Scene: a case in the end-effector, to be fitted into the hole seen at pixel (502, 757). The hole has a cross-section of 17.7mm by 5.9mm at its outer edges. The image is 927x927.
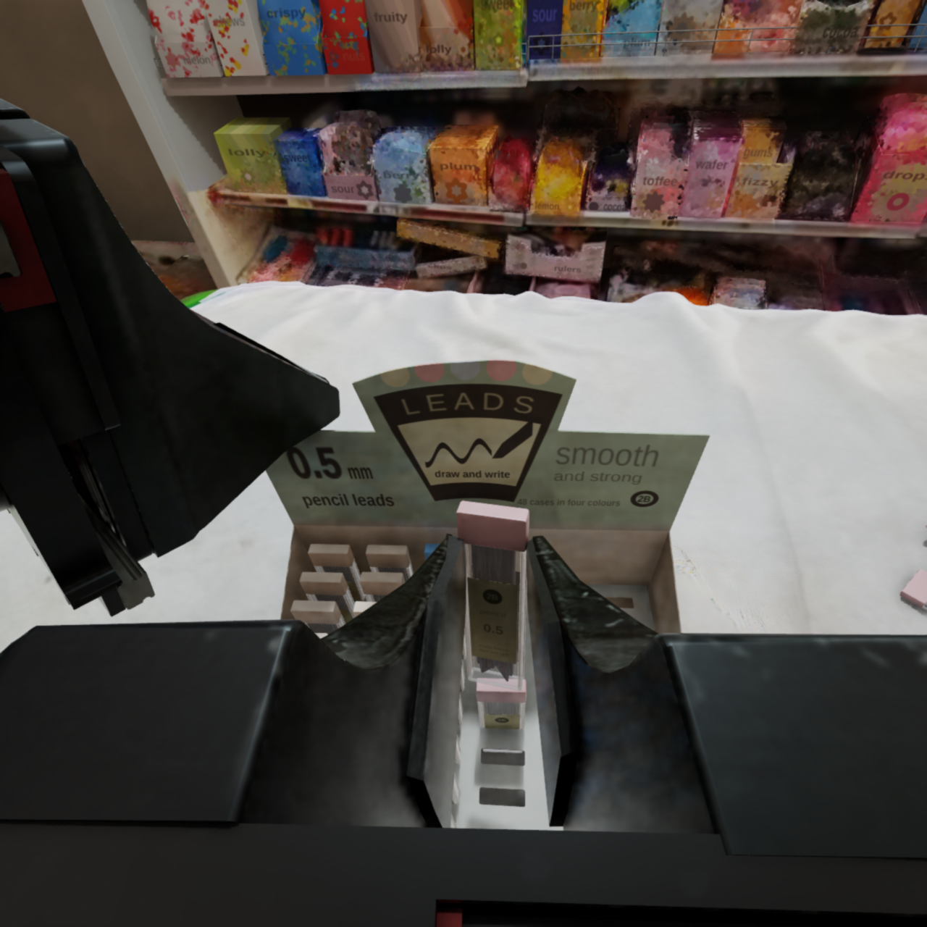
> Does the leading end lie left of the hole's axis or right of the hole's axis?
left
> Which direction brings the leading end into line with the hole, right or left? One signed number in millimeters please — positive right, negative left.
1.5
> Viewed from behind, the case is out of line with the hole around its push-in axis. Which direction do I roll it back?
Counterclockwise
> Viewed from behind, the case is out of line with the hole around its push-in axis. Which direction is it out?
Clockwise
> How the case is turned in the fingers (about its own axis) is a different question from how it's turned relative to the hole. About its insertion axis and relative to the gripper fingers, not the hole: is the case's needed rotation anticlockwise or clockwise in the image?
anticlockwise
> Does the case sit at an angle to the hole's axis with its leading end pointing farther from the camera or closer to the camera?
closer
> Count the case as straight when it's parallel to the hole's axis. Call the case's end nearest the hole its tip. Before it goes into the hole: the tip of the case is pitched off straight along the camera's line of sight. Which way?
Toward the lens
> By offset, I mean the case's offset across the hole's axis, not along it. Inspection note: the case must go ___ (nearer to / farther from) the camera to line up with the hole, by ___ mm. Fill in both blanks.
Nearer to, 7.7 mm
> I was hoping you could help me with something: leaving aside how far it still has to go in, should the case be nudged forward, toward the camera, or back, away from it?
forward
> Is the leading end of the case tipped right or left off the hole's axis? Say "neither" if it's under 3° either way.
neither
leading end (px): (495, 679)
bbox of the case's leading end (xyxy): [467, 667, 524, 692]
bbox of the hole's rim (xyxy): [480, 748, 524, 766]
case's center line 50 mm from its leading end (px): (493, 574)
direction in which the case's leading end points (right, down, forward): [0.04, 0.81, 0.58]
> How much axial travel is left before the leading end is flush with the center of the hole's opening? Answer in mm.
Unclear from nearly end-on: roughly 43 to 69 mm. A side view would settle it.
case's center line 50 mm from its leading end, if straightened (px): (492, 605)
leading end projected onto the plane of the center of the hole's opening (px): (498, 736)
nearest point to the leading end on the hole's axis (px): (501, 703)
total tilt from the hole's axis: 12°
